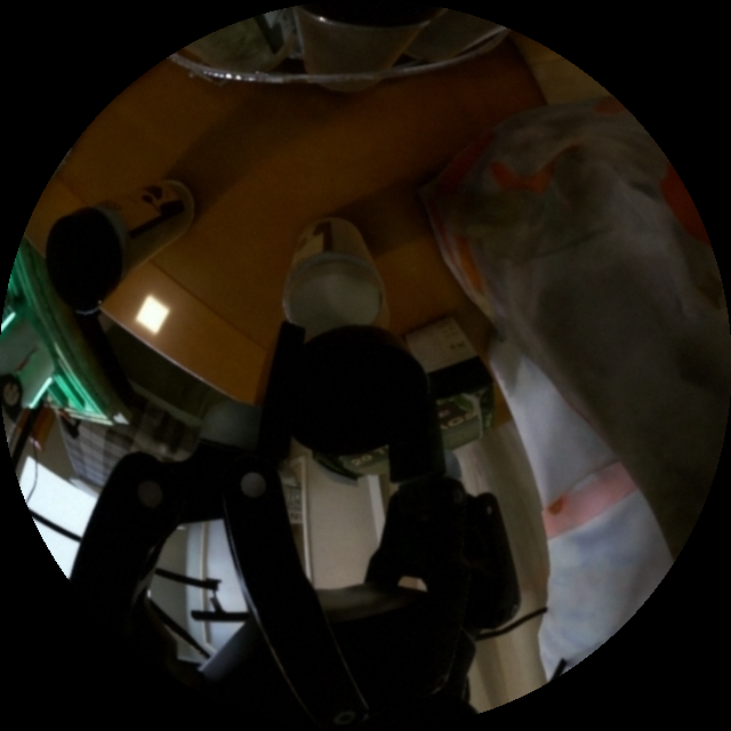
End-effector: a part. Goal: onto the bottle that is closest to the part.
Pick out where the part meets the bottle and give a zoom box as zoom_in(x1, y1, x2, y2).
zoom_in(170, 170, 460, 460)
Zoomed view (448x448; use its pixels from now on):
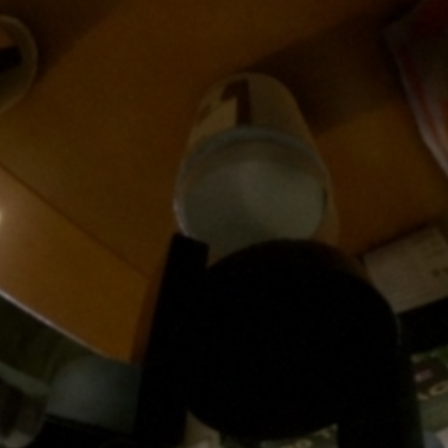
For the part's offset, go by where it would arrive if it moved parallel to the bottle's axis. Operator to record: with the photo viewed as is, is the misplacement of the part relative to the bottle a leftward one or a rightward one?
Rightward
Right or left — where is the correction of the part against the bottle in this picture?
Left
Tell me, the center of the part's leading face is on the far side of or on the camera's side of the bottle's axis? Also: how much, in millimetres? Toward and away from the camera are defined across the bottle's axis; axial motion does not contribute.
10.4 mm to the far side
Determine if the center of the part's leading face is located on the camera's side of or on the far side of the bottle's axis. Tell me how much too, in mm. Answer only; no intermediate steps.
10.4 mm to the far side
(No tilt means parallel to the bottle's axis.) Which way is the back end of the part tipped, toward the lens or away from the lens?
Toward the lens
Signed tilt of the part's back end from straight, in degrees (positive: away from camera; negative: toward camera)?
-9°
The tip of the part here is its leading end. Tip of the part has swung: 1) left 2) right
1
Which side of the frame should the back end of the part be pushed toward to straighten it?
Left
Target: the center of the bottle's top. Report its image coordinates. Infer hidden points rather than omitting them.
x=254, y=207
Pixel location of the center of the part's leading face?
x=280, y=333
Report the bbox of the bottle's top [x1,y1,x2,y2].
[173, 131, 333, 269]
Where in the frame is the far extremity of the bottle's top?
x=261, y=269
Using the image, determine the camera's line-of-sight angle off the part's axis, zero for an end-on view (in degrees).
41
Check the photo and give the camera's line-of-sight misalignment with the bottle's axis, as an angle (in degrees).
31
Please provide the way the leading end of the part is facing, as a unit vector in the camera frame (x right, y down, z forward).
[-0.25, -0.56, 0.79]
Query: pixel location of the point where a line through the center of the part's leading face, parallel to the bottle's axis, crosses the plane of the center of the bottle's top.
x=267, y=238
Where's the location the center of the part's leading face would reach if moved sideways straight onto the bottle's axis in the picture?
x=261, y=301
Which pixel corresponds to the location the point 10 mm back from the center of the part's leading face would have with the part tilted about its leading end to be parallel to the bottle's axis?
x=285, y=372
